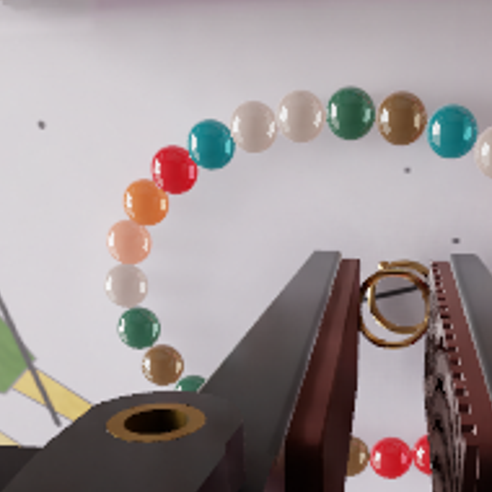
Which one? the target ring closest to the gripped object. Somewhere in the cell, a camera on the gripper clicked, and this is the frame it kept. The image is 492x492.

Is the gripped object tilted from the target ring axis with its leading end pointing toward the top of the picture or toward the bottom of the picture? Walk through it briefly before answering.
Leading end at [395, 308]
10 mm back along its center line: [396, 312]
If it were straight, that would be at [383, 325]
The difference has a component of 13.7 px toward the top of the picture
At about 6.62 px/mm, that's 13.7 / 6.62 = 2.1 mm
Its rear end leans asin(2.1 / 10) = 12° that way, so its leading end points toward the bottom of the picture
So: down
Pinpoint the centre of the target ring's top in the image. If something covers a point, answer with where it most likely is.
[401, 297]
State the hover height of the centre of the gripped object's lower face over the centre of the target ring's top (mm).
6.8 mm
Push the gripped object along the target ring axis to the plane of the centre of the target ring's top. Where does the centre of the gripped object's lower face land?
[402, 297]
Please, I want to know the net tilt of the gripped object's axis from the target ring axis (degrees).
16°
